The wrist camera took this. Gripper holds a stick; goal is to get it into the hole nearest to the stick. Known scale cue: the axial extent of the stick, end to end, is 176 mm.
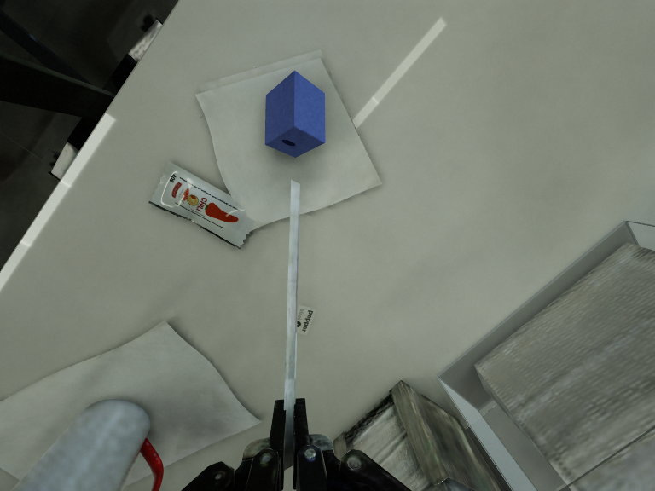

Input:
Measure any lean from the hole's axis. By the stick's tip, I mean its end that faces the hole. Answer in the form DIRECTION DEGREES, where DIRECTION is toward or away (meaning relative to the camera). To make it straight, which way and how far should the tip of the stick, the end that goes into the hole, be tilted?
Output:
toward 8.8
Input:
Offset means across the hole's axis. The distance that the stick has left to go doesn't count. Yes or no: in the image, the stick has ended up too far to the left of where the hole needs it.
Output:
No
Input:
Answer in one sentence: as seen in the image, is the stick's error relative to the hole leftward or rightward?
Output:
Its error is rightward.
